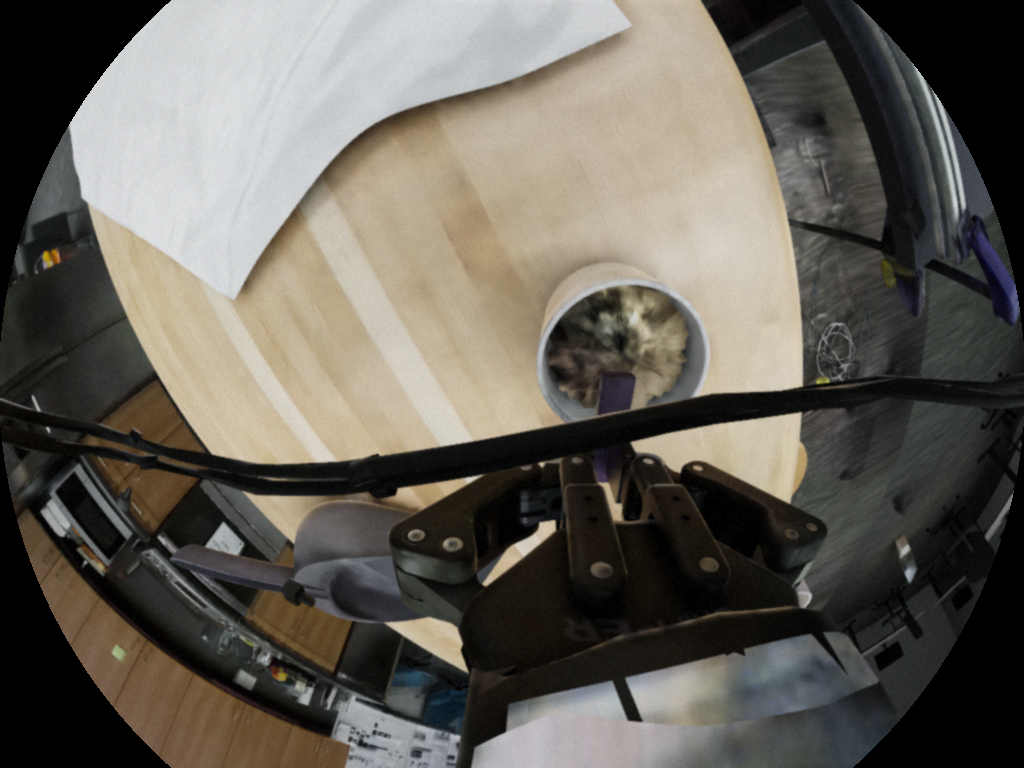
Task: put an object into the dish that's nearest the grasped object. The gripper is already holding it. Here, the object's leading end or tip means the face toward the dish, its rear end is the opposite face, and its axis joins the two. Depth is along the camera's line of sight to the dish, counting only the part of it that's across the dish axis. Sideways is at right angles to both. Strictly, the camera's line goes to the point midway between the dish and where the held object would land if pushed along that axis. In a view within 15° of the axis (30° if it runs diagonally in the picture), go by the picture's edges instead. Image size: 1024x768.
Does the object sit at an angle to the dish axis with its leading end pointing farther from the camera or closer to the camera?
Farther

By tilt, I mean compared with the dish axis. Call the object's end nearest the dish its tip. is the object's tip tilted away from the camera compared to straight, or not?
yes

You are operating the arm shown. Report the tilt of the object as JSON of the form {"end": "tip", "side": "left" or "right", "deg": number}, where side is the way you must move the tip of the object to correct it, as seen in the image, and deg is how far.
{"end": "tip", "side": "right", "deg": 3}

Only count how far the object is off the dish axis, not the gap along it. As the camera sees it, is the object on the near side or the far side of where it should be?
the far side

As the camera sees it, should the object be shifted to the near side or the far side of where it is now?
the near side

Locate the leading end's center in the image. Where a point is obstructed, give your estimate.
(607, 426)

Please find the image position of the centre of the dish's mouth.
(627, 368)

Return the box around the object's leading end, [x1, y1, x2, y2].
[584, 370, 632, 474]

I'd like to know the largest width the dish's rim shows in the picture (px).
165

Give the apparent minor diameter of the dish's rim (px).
146

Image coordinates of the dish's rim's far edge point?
(645, 431)

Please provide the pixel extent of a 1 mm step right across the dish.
2.1

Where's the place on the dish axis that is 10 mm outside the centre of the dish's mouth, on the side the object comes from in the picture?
(631, 378)

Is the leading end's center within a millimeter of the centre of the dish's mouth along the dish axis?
No

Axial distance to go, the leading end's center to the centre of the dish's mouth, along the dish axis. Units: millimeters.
12.7 mm

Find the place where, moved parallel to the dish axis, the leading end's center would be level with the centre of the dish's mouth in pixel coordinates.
(604, 411)
